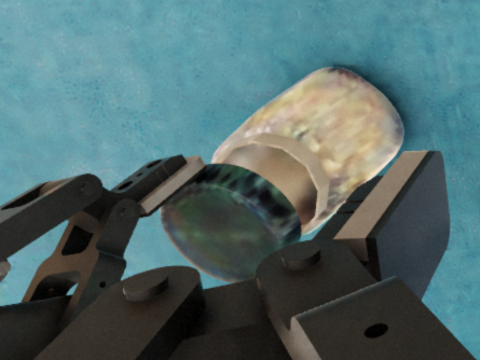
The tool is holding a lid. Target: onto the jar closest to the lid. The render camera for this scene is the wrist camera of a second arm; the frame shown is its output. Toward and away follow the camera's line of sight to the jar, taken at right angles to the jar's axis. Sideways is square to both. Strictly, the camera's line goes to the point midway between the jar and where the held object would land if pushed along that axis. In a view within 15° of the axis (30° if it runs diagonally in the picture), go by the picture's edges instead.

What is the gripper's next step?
Swing the lid's rear end 14° to the near side, pivoting on its leading end. Move the lid 1 mm toward the top of the picture and 1 mm to the far side. Then push it straight on.

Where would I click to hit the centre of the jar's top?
[263, 192]

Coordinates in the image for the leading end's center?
[241, 216]

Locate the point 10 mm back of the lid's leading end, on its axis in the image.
[227, 229]

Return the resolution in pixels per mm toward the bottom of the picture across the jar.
1.9

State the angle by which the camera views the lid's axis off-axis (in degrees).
55°

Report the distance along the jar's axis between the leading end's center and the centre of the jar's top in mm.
24 mm

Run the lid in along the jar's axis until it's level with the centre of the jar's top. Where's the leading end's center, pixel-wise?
[266, 193]

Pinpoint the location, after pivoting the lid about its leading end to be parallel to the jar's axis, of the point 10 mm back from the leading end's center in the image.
[229, 226]

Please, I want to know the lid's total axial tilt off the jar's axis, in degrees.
14°
